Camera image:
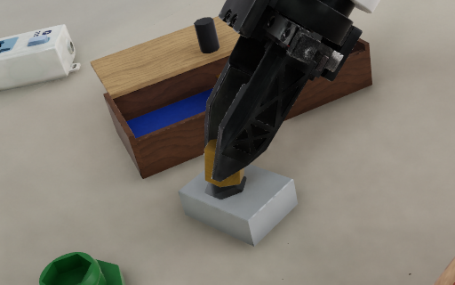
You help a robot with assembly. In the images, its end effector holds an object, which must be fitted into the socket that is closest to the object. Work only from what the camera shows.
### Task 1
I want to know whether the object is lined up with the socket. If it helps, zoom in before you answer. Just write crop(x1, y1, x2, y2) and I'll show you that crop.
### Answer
crop(170, 140, 270, 240)
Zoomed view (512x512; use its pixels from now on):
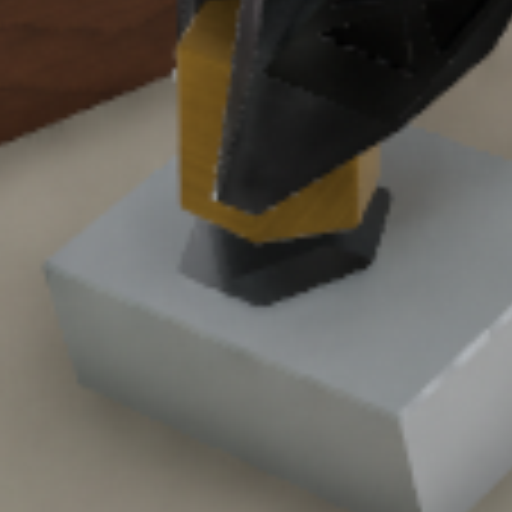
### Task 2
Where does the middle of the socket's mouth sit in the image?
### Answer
(285, 232)
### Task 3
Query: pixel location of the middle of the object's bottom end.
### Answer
(279, 196)
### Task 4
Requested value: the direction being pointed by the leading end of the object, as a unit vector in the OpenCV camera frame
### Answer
[0.00, 0.90, 0.43]
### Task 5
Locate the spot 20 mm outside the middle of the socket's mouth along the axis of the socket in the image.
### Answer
(247, 83)
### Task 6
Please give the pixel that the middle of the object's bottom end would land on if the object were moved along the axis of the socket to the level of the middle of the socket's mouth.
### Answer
(288, 231)
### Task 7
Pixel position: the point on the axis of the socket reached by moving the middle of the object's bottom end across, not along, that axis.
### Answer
(276, 197)
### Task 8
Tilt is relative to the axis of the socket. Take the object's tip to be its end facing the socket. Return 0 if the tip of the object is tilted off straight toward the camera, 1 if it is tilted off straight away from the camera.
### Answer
0
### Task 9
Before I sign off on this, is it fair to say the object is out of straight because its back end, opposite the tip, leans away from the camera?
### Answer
Yes
